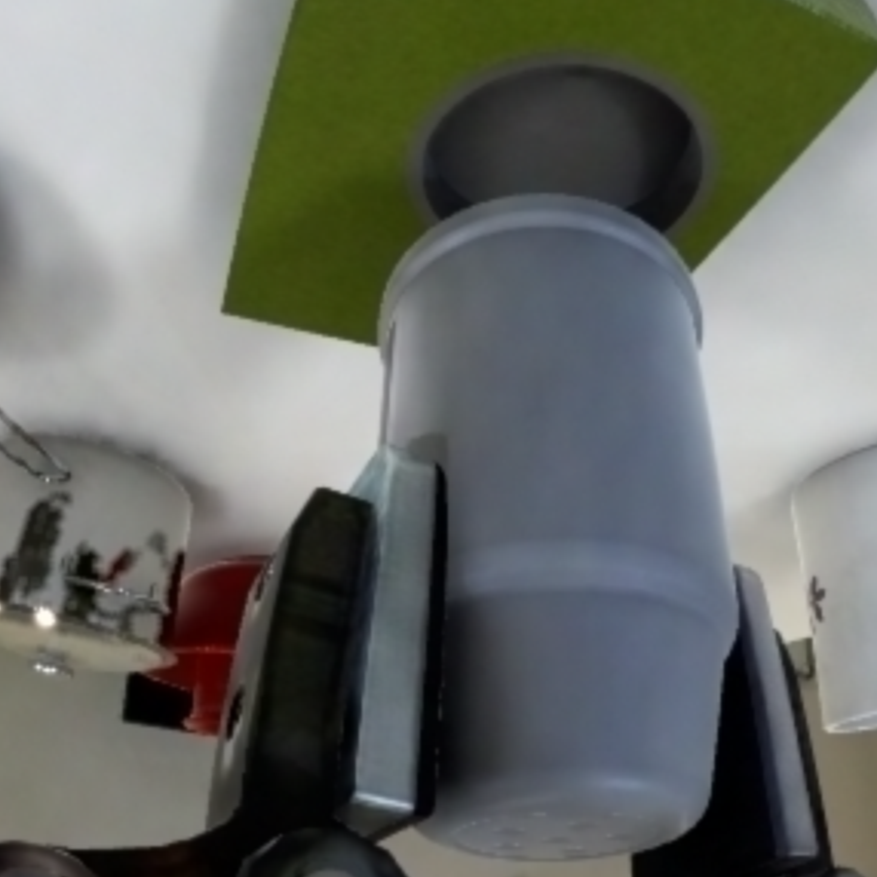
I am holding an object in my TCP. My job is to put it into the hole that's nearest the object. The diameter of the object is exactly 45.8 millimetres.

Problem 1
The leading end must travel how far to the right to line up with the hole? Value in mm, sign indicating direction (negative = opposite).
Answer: 5
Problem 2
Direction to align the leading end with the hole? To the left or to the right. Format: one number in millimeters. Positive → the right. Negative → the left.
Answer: 5
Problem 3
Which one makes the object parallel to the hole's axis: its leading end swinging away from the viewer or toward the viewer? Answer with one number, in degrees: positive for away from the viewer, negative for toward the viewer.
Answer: -14
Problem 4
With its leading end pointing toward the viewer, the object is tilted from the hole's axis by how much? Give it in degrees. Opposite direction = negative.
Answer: -14
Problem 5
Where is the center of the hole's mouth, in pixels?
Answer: [563, 177]
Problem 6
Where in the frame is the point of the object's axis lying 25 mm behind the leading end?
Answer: [546, 459]
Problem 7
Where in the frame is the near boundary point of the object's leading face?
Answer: [528, 189]
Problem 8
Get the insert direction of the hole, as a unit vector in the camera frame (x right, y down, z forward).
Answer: [0.00, -0.83, 0.56]
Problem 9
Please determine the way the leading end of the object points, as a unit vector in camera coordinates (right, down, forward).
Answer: [0.01, -0.66, 0.75]
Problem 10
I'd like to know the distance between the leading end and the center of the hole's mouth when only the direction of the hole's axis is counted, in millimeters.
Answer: 30
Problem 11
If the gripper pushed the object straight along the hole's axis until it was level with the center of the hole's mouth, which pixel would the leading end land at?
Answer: [532, 177]
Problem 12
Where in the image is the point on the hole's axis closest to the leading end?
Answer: [575, 326]
